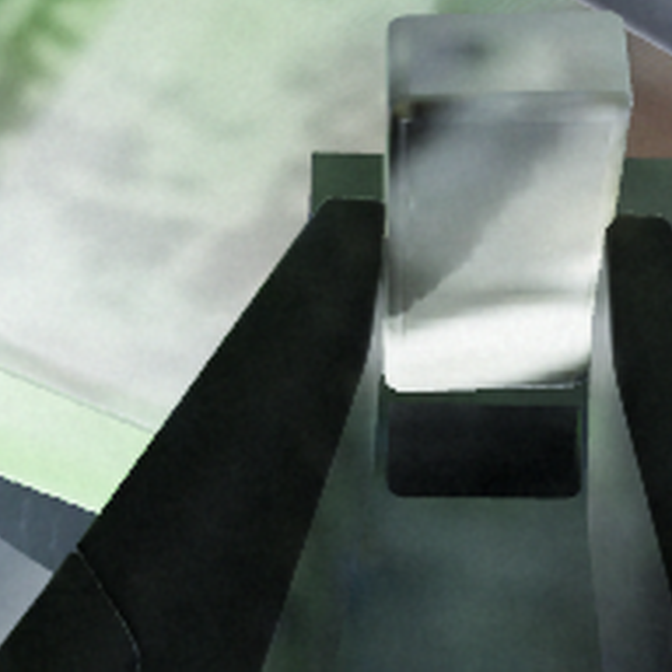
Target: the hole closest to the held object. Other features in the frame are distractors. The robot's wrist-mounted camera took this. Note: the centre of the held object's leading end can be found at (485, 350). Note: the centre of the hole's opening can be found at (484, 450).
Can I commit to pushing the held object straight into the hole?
No. Twist the held object 3.1 degrees clockwise, as seen from its tail end. Shift the held object 6.1 mm further from the camera. Then guide it straight in.
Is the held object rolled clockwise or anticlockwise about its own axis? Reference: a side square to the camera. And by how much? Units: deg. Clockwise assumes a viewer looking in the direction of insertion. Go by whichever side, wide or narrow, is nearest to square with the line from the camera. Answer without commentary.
7.1 degrees anticlockwise
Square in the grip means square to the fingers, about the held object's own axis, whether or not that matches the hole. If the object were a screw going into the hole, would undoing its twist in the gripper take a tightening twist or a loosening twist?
It would take a tightening twist of 5.6 degrees.
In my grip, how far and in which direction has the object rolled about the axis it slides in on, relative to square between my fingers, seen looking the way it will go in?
5.6° counterclockwise
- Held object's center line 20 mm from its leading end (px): (499, 186)
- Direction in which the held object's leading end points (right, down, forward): [-0.06, 0.63, 0.77]
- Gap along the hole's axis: 25.3 mm
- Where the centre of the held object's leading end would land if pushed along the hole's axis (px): (474, 521)
